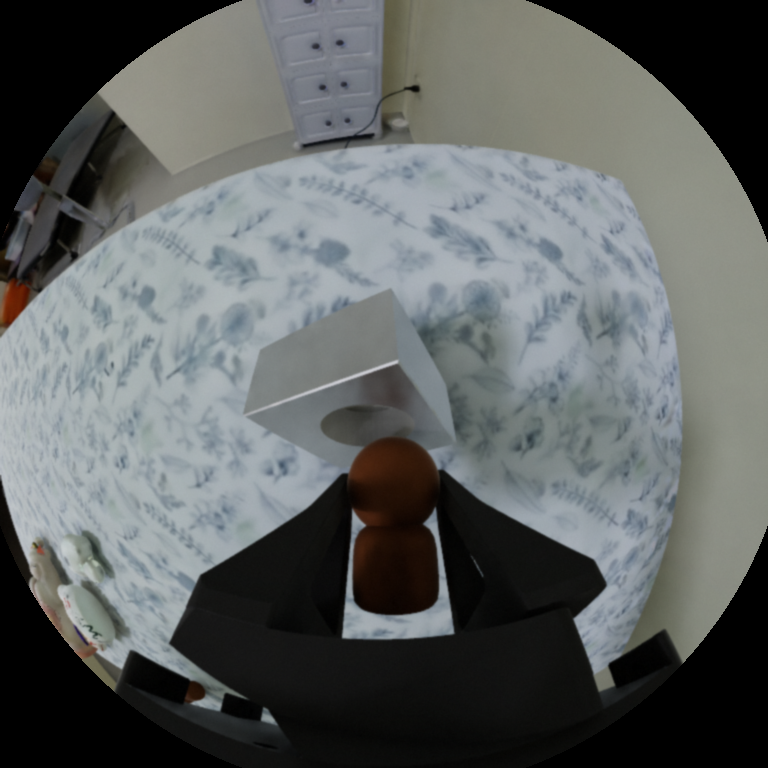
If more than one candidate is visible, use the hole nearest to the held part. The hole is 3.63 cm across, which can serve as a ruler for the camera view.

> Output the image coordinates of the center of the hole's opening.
(367, 428)
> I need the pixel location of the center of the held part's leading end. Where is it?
(392, 437)
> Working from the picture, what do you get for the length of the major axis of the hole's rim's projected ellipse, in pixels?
94 px
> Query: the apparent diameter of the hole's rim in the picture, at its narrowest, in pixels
42 px
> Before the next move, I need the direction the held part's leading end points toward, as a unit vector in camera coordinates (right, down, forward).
[-0.02, -0.89, 0.46]
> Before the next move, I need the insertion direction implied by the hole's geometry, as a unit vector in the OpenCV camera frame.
[-0.04, -0.82, 0.57]
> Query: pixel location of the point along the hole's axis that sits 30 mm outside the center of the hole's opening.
(369, 505)
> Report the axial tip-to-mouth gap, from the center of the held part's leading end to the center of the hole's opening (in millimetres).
1 mm
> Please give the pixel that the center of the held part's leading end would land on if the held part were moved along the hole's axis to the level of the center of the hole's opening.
(392, 435)
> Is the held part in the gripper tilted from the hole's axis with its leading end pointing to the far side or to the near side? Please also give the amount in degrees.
Near side, 7.8 degrees
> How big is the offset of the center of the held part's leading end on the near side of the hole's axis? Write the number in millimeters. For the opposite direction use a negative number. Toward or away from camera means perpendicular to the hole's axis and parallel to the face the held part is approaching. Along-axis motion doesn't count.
-7
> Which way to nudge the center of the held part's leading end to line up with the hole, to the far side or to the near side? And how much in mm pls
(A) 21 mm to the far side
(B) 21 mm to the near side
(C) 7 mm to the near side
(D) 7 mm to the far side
C
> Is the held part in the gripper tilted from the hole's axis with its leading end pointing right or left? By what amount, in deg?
Right, 1.4 degrees
